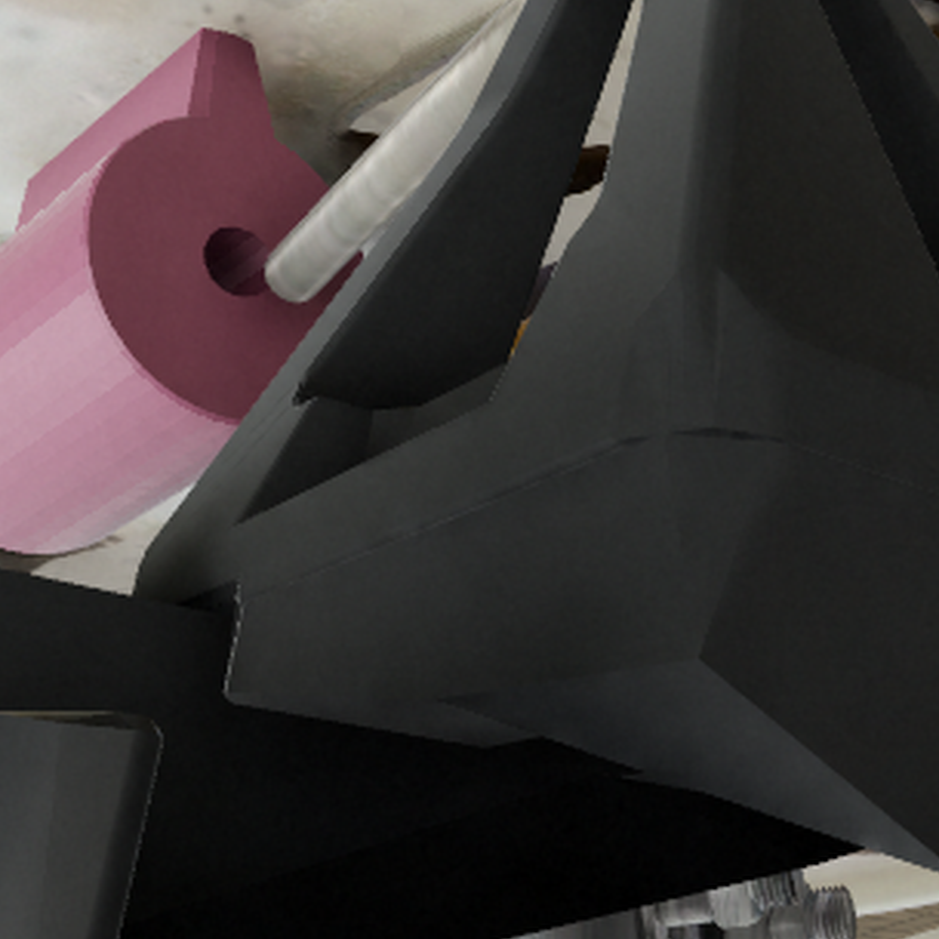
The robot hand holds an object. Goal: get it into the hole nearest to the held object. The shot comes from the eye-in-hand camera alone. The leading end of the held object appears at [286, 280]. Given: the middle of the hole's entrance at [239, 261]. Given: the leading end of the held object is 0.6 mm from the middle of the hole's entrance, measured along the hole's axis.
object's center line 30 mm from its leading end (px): [418, 151]
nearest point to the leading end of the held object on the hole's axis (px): [242, 259]
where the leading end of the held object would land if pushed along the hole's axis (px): [283, 282]
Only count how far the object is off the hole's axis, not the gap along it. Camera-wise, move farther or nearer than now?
Nearer
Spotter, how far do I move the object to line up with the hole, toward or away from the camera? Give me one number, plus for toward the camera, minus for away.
+3.9 mm
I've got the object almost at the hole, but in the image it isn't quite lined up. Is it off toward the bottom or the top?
bottom
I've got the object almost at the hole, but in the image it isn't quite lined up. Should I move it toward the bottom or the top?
top
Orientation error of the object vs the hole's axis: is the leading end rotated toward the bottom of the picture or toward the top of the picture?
down
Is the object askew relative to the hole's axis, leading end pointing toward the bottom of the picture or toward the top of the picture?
down
